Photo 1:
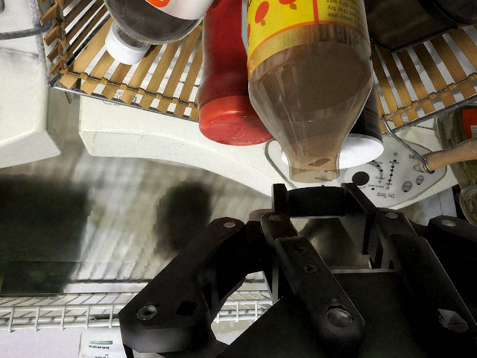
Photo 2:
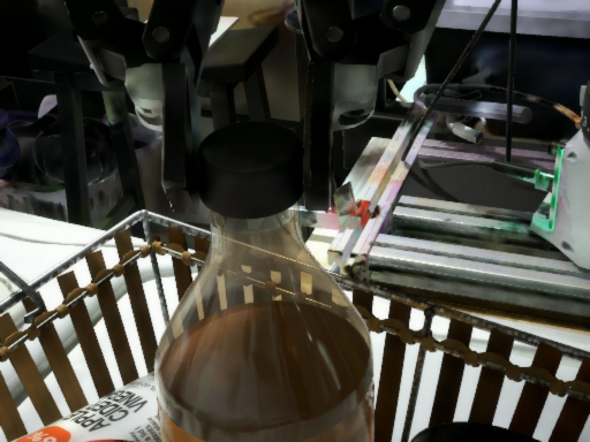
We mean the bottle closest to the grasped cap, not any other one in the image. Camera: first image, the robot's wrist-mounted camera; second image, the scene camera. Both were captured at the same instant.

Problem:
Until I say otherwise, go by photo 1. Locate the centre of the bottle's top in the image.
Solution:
[314, 177]

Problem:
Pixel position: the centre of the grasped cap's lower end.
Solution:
[314, 190]

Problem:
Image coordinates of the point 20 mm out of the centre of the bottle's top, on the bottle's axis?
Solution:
[316, 214]

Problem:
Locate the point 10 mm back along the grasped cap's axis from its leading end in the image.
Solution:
[316, 209]

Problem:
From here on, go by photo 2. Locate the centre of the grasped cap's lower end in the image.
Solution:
[252, 188]

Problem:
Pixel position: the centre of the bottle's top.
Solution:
[254, 211]

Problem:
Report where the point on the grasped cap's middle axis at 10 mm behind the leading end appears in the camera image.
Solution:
[250, 158]

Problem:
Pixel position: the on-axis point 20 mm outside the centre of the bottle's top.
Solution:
[249, 149]

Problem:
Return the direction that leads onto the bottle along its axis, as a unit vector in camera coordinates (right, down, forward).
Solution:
[0.05, 0.85, 0.52]

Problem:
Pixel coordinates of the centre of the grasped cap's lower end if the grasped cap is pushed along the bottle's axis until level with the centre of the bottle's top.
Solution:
[254, 210]

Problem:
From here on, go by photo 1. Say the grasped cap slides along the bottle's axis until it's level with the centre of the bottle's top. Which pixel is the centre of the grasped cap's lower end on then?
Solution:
[314, 176]

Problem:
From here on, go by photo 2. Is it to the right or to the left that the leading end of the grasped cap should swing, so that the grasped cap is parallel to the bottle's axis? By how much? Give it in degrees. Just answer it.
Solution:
1° right

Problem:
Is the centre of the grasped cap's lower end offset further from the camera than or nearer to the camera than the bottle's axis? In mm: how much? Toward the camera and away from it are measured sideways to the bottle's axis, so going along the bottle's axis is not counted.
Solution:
0.6 mm further

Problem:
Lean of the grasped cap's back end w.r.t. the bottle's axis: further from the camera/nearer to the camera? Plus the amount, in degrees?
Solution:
5° nearer

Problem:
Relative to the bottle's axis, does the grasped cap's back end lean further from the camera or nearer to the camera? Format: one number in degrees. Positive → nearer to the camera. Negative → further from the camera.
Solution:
5

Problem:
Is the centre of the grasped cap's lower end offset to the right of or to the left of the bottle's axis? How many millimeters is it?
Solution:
0.1 mm left
